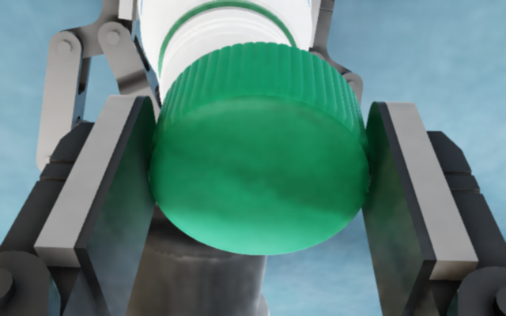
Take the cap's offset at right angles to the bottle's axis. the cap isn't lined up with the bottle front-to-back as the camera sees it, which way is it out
forward, toward the camera

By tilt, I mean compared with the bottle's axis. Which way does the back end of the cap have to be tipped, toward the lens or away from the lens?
Toward the lens

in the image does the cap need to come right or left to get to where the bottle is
left

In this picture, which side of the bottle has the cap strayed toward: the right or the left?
It has strayed toward the right.

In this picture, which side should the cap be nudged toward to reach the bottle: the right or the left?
It should be nudged toward the left.

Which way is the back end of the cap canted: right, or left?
It's canted left.

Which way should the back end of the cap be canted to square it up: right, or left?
It should be canted right.

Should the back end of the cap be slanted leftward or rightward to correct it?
It should be slanted rightward.
